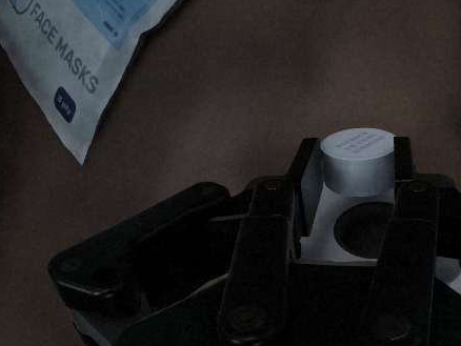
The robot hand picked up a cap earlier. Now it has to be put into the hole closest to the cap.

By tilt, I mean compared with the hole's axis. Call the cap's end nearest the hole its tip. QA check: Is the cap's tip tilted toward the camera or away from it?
The tip is tilted 9° toward the camera.
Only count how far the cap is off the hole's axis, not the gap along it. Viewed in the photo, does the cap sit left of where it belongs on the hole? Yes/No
Yes
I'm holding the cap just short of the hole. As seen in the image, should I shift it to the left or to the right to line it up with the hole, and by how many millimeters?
To the right, 4.3 mm
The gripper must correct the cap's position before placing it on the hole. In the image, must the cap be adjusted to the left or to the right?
To the right
